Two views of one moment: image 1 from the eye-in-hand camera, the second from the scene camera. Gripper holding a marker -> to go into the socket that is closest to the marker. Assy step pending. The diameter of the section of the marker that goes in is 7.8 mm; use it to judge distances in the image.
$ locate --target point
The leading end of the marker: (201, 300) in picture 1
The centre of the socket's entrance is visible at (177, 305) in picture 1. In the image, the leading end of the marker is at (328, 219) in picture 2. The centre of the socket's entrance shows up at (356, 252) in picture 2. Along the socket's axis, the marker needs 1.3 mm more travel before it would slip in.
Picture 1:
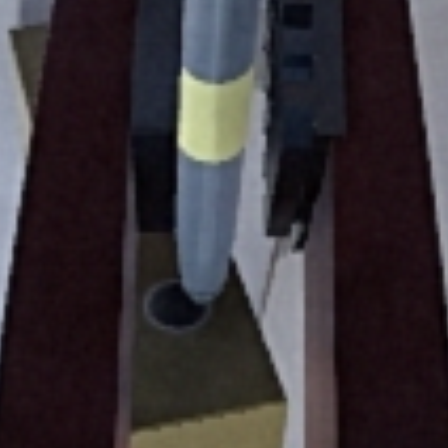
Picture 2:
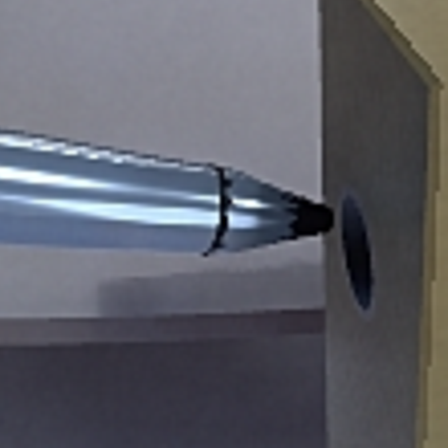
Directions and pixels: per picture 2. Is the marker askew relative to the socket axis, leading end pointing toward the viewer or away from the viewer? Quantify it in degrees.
away, 13°
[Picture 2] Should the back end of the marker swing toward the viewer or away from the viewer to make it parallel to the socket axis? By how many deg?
away, 13°
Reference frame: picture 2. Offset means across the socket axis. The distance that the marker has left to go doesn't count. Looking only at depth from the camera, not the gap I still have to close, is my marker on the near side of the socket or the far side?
It's on the far side.
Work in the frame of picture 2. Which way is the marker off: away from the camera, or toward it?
away
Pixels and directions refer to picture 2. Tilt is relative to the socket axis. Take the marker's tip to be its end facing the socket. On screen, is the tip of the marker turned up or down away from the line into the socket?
down
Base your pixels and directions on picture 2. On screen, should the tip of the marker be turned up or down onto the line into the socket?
up
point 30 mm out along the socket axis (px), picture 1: (178, 168)
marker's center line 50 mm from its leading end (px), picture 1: (211, 137)
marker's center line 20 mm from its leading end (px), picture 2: (85, 197)
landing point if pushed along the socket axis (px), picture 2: (344, 217)
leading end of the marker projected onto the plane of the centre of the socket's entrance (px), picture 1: (201, 305)
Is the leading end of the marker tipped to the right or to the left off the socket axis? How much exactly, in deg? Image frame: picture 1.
0°
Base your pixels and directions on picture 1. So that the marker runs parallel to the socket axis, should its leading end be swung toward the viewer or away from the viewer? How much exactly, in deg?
toward, 17°
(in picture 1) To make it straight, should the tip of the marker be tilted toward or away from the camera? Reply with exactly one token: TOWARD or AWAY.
TOWARD
